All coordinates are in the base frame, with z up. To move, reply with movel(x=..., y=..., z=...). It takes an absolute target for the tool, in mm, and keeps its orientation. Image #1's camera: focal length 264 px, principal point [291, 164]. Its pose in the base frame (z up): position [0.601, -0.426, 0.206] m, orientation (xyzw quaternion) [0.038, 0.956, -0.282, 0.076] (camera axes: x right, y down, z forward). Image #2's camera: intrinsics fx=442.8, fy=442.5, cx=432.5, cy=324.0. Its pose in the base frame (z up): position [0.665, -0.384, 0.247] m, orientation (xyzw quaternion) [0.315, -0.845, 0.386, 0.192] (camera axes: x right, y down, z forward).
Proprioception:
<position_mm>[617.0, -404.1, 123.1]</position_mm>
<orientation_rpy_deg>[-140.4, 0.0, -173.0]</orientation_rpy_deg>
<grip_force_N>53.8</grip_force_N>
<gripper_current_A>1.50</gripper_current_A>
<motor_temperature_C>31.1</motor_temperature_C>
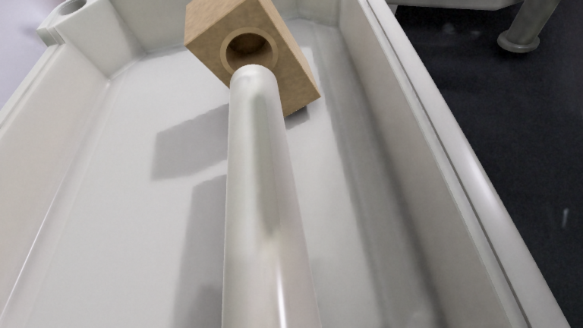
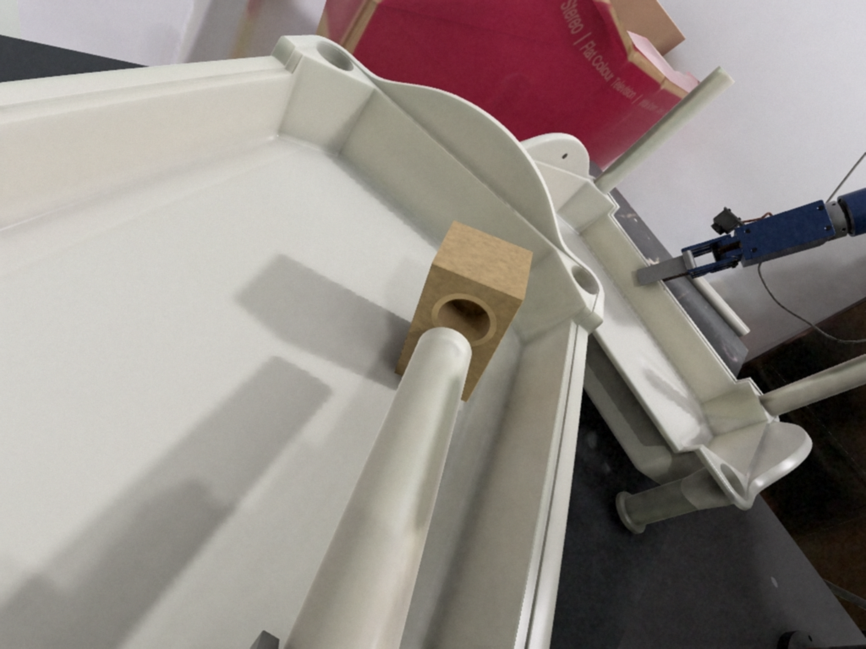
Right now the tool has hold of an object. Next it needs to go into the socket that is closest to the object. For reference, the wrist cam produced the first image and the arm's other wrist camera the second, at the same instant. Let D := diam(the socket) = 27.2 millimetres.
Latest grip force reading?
53.8 N

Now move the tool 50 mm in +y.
movel(x=617.0, y=-354.1, z=123.1)
